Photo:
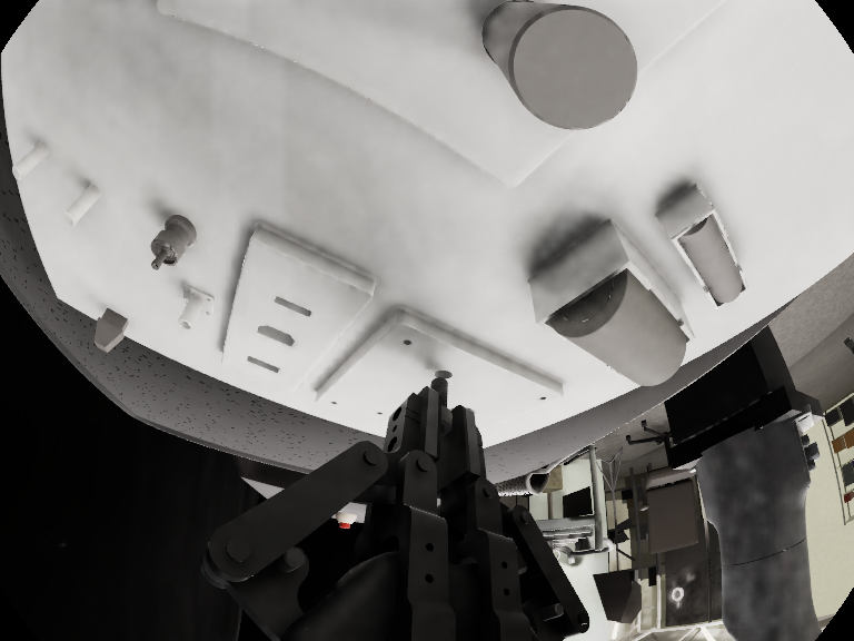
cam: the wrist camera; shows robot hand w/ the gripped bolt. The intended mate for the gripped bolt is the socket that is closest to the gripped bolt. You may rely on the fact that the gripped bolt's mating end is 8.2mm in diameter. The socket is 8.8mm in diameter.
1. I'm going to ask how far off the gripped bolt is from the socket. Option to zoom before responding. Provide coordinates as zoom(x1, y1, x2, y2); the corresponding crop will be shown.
zoom(400, 330, 520, 450)
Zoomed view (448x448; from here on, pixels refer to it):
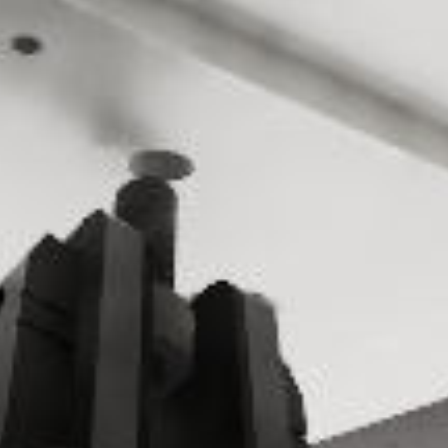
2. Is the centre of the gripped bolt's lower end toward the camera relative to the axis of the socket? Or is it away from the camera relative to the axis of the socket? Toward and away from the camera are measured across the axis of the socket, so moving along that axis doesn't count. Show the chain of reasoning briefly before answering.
Leading end at (146, 198), socket at (159, 167)
Gap along the axis ≈ 6.1 mm
Pushed straight in, it lands at (148, 156)
Its miss has a component of 9.8 px toward the camera
Scale that way ≈ 3.67 px/mm
Offset = 9.8 / 3.67 = 2.7 mm
So: Toward
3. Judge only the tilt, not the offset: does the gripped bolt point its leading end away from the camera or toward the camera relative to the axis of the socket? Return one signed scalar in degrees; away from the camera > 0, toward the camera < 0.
20
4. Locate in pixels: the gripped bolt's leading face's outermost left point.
(114, 196)
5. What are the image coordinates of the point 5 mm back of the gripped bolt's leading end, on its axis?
(144, 225)
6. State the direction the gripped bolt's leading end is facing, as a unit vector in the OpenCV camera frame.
[0.07, -0.54, 0.84]
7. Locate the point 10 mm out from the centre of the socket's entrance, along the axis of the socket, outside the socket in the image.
(156, 235)
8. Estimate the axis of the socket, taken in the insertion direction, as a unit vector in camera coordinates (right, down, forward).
[0.07, -0.79, 0.61]
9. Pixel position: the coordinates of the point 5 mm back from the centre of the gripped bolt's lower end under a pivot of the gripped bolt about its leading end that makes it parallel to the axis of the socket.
(144, 233)
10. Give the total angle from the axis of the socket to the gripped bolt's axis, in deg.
20°
